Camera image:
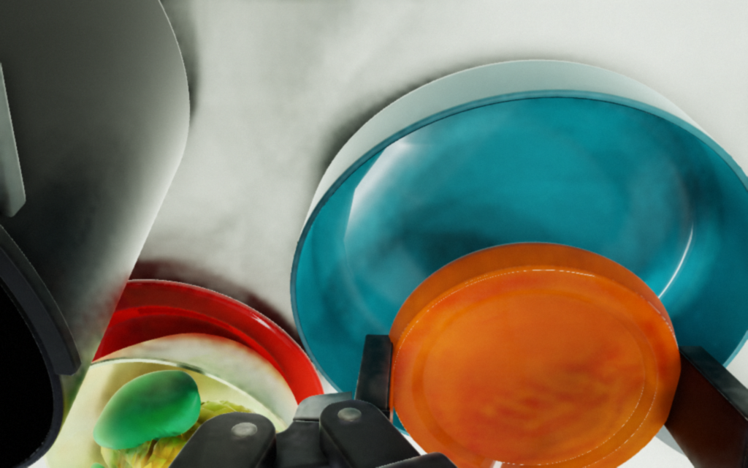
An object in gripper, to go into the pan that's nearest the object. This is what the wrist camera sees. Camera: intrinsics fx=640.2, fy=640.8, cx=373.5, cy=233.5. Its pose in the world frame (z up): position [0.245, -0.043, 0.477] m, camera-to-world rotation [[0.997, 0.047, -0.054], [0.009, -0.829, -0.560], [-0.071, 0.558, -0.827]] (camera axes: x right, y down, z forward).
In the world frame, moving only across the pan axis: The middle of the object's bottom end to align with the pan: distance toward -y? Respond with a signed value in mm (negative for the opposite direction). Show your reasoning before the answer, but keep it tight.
Move to the right ≈ 1.0 mm, along [0.97, 0.26, 0.00]
Move away from the viewer ≈ -14.7 mm, along [0.26, -0.97, 0.00]
y: 1.0 × 0.26 + -14.7 × -0.97 = 14.5 mm
=> -14.5
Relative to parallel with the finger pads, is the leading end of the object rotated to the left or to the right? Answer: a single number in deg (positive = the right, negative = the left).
0
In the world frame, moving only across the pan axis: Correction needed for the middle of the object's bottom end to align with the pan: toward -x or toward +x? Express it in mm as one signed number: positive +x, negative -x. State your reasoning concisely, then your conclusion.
Move to the right ≈ 1.0 mm, along [0.97, 0.26, 0.00]
Move away from the viewer ≈ -14.7 mm, along [0.26, -0.97, 0.00]
x: 1.0 × 0.97 + -14.7 × 0.26 = -2.9 mm
=> -2.9
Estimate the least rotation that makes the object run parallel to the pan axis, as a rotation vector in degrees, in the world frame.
[5, -1, 0]
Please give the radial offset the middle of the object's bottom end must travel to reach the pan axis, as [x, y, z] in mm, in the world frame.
[-2.8, 14.5, 0.0]
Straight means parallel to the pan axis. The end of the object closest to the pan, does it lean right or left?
It leans left.
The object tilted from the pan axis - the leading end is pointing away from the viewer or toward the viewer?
away
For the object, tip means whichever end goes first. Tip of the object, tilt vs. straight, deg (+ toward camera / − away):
-4°
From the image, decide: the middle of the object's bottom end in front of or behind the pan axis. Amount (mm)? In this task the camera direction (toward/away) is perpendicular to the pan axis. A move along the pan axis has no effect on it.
14.7 mm behind
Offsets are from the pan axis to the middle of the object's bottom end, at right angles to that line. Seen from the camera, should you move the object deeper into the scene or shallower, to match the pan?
Shallower
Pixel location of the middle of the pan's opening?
[518, 308]
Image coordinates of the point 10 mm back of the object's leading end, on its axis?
[529, 387]
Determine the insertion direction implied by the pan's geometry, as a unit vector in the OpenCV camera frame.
[0.07, -0.56, 0.83]
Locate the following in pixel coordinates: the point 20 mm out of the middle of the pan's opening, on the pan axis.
[529, 367]
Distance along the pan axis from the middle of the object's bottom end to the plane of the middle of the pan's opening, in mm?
3.1 mm
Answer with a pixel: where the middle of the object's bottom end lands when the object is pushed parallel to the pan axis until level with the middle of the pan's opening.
[522, 351]
